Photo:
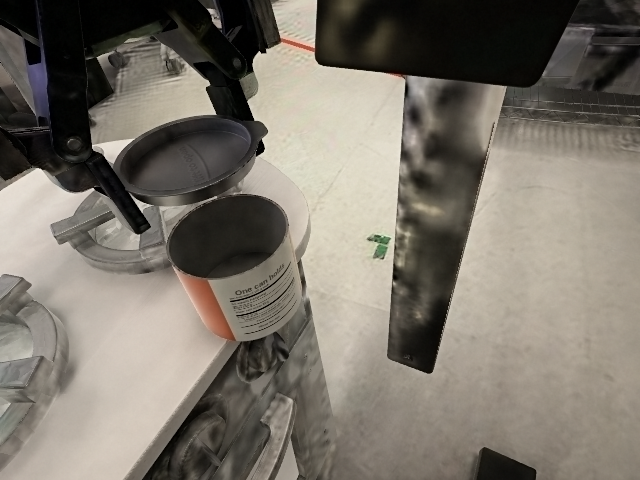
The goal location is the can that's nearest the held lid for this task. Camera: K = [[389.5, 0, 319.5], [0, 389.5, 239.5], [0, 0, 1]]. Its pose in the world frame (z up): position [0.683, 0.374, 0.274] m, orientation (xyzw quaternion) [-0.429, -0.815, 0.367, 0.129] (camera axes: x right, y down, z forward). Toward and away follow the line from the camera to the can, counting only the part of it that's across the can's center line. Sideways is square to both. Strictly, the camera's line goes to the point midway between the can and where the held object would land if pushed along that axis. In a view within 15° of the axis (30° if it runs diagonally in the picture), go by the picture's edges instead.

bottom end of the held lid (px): (192, 164)
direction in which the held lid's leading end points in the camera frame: [0.10, 0.70, 0.71]
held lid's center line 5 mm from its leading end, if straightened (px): (188, 155)
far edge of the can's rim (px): (215, 200)
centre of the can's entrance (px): (228, 232)
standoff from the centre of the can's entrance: 38.1 mm
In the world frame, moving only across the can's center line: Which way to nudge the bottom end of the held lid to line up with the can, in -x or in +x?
+x
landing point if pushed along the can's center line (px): (216, 224)
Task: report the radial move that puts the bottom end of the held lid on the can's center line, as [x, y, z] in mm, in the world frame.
[1.1, 10.8, 0.0]
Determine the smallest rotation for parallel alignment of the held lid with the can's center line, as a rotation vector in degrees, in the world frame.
[1, 0, 0]
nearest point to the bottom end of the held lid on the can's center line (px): (205, 172)
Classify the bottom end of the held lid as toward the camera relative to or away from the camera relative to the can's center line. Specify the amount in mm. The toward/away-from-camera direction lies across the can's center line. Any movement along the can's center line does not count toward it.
10.0 mm away
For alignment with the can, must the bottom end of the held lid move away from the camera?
no
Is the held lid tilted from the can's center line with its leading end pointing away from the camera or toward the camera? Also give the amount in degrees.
1° away
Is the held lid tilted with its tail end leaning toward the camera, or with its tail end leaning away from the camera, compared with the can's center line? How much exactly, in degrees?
1° toward
